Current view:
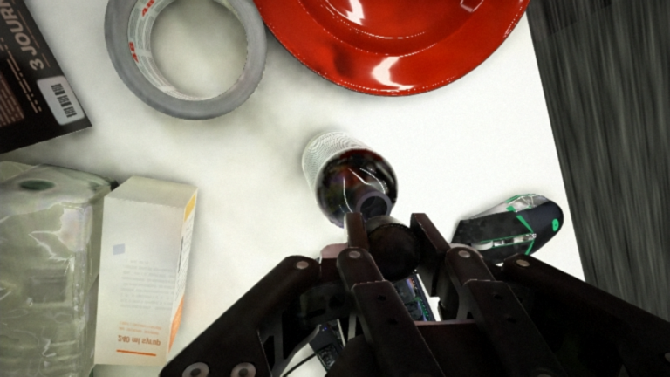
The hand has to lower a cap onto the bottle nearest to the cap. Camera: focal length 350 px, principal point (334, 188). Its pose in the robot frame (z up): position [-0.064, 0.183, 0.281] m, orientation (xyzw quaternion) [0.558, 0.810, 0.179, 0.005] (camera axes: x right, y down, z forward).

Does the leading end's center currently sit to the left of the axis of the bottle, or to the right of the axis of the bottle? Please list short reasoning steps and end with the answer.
Leading end at (382, 242), bottle at (373, 209)
Gap along the axis ≈ 38.1 mm
Pushed straight on, it lands at (362, 213)
Its miss has a component of 11.8 px to the left
Scale that way ≈ 1.64 px/mm
Offset = 11.8 / 1.64 = 7.2 mm
So: Left
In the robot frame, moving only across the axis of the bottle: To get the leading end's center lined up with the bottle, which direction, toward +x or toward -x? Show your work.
Move to the right ≈ 7.2 mm, along [-0.38, 0.92, 0.00]
Move toward the bottom of the picture ≈ -2.2 mm, along [0.92, 0.38, 0.00]
x: 7.2 × -0.38 + -2.2 × 0.92 = -4.8 mm
So: -x
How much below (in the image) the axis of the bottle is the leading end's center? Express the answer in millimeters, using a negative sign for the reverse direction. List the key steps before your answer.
Leading end at (382, 242), bottle at (373, 209)
Gap along the axis ≈ 38.1 mm
Pushed straight on, it lands at (362, 213)
Its miss has a component of 3.4 px toward the bottom of the picture
Scale that way ≈ 1.59 px/mm
Offset = 3.4 / 1.59 = 2.1 mm
So: +2.1
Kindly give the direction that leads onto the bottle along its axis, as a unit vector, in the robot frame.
[0.00, 0.00, -1.00]
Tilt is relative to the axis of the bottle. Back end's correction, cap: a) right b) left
a
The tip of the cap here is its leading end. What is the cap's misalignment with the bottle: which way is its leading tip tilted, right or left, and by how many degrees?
Right, 7 degrees
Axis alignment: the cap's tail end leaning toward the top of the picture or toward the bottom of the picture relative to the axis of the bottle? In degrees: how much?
Up, 12 degrees
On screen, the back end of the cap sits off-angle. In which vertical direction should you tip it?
Down
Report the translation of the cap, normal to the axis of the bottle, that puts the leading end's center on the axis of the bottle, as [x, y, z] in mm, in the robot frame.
[-4.7, 5.8, 0.0]
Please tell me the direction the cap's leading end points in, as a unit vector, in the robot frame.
[0.14, 0.20, -0.97]
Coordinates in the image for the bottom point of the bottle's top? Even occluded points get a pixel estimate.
(373, 226)
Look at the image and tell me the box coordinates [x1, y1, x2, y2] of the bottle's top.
[355, 191, 391, 226]
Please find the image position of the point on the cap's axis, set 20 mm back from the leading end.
(391, 253)
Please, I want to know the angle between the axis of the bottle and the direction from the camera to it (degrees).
27 degrees
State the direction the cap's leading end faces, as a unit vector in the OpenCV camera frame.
[-0.06, -0.09, 0.99]
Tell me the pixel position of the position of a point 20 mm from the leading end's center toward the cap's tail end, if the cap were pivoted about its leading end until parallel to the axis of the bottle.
(397, 262)
